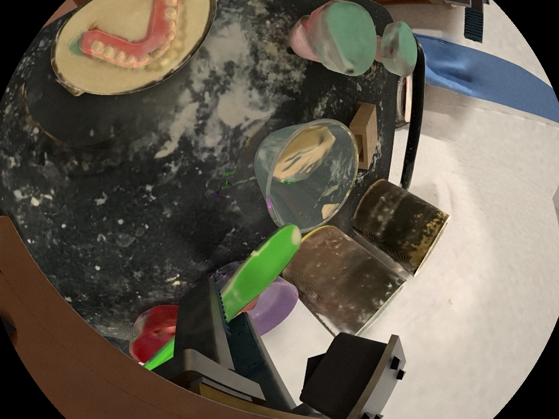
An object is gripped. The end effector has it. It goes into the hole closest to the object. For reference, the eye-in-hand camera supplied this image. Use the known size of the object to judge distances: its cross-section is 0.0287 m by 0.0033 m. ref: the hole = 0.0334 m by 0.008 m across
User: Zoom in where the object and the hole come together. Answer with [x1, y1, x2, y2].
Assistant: [130, 80, 420, 370]
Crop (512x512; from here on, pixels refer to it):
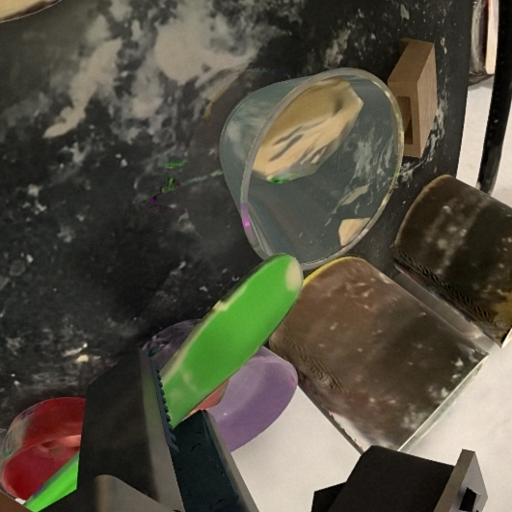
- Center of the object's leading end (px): [298, 265]
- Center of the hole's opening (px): [405, 121]
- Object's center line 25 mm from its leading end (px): [255, 311]
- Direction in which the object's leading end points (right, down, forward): [0.65, -0.62, 0.44]
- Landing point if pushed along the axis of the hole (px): [386, 108]
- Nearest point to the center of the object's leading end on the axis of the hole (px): [327, 283]
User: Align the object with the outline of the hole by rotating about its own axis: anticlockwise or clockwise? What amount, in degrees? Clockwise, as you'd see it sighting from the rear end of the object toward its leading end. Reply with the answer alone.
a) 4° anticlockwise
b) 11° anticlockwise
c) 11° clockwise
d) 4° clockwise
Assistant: c
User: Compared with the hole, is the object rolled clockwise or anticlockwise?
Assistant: Anticlockwise
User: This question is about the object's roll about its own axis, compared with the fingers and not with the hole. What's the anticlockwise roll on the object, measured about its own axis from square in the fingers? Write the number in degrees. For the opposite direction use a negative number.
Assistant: -13
